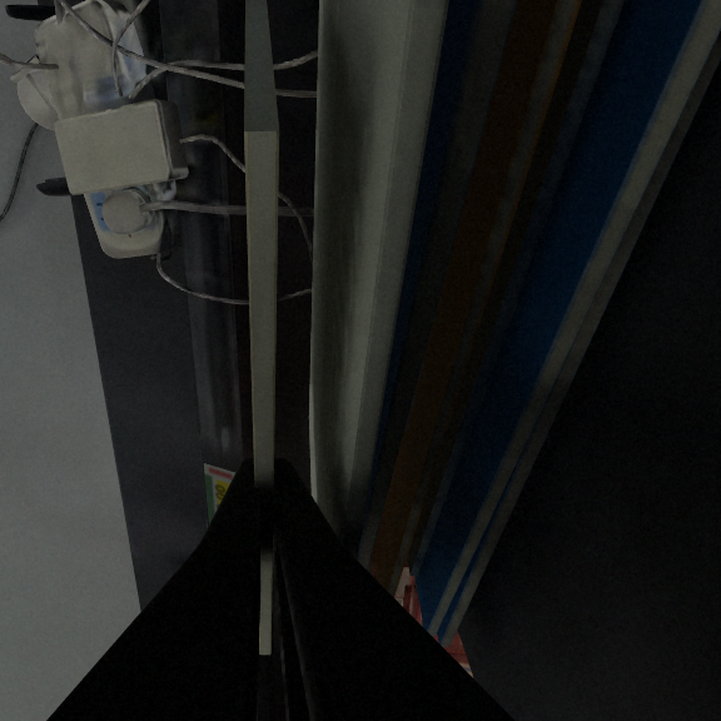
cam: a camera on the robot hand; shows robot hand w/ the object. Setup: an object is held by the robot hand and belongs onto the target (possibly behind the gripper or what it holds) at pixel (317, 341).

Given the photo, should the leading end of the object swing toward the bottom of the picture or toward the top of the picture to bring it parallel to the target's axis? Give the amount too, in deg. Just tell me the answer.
1 deg down
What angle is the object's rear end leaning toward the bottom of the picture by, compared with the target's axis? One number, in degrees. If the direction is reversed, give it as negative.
1
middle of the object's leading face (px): (267, 344)
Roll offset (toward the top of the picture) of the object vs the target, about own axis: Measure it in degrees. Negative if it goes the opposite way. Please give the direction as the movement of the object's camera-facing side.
-1
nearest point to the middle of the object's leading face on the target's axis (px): (272, 341)
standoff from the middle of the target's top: 14 mm
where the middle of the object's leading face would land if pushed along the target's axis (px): (320, 344)
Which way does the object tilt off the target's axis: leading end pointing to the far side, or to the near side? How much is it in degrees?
4 deg to the far side
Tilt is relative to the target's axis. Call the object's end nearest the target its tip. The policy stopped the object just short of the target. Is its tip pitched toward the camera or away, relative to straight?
Its tip is pitched away from the camera.
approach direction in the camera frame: [0.99, 0.00, -0.11]
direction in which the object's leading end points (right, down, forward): [1.00, -0.01, -0.04]
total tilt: 4 deg
